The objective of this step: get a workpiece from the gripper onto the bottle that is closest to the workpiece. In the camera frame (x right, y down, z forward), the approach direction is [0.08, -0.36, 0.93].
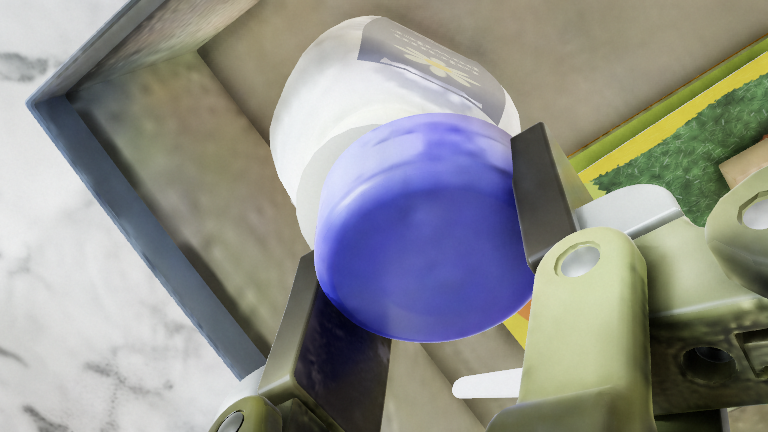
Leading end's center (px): [428, 206]
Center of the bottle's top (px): [380, 207]
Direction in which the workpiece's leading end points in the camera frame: [-0.02, -0.63, 0.78]
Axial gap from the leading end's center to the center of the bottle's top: 18.2 mm
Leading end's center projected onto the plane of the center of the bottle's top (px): [430, 175]

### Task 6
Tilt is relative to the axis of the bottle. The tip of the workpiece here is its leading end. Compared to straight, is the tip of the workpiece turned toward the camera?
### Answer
Yes

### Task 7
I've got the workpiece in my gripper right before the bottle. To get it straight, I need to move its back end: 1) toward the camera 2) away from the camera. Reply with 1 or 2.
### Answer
1

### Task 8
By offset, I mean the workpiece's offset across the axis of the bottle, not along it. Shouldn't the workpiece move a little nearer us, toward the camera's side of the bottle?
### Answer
No

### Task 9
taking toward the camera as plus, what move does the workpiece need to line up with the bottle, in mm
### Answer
-8.6 mm

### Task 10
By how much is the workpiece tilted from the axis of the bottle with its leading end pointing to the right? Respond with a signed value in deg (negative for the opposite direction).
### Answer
-7.6

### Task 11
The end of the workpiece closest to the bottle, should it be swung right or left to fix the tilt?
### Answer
It should be swung right.

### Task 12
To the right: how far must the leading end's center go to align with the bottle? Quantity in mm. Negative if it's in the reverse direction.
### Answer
-9.3

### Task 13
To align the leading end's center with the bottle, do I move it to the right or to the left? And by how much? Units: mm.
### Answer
Left, 9.3 mm
